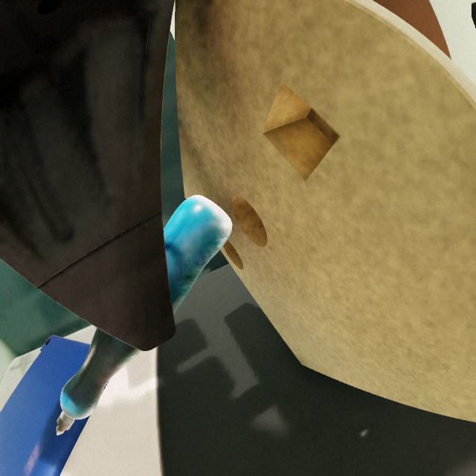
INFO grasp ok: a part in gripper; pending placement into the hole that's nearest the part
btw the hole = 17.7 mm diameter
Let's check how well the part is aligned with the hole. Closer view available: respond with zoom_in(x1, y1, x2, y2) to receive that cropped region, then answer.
zoom_in(80, 60, 290, 270)
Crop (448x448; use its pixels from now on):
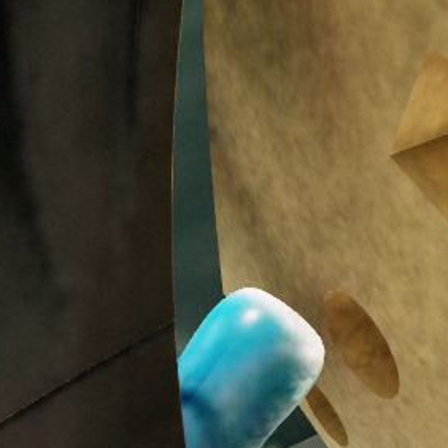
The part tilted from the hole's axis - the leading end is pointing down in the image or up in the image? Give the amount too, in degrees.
21° up
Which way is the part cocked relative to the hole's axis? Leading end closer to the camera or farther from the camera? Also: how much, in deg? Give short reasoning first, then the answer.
If it were straight, the part would be seen about 73° from end-on
It's seen about 81° from end-on
Its tail end leans 81 - 73 = 8° farther from the camera, so its leading end points closer to the camera
=> 8° closer
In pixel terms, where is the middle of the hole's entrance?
(359, 346)
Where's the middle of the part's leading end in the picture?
(290, 313)
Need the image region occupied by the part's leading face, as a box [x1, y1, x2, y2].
[249, 280, 331, 346]
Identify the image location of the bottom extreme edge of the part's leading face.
(330, 346)
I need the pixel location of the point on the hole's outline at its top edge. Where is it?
(327, 291)
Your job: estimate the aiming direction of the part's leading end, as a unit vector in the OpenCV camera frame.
[0.61, -0.79, 0.12]
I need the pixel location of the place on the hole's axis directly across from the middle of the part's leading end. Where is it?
(322, 368)
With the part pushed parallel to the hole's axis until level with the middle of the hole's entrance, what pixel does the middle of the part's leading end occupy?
(328, 292)
